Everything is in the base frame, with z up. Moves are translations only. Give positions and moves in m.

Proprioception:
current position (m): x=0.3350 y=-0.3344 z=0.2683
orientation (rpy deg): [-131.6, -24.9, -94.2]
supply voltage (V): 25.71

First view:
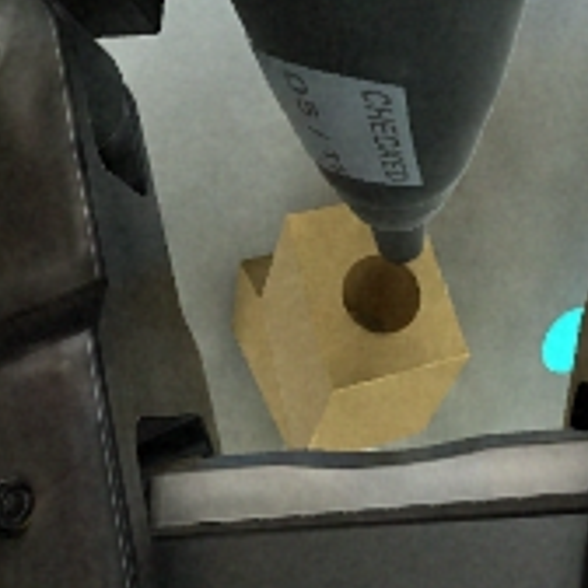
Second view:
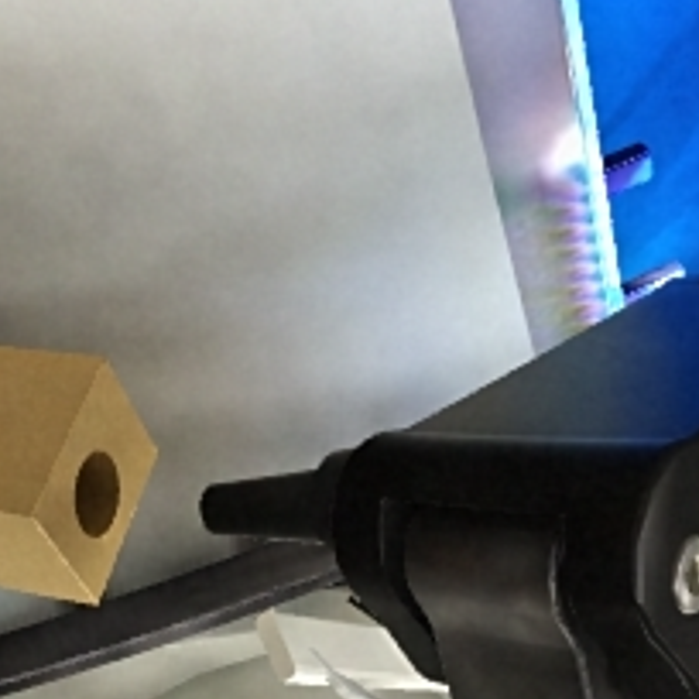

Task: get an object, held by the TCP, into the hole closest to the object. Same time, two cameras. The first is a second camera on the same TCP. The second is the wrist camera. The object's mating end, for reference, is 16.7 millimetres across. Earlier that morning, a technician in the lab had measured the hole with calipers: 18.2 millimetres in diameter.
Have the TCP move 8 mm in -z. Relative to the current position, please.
x=0.0000 y=0.0000 z=-0.0080

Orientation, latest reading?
[-131.6, -24.9, -94.2]
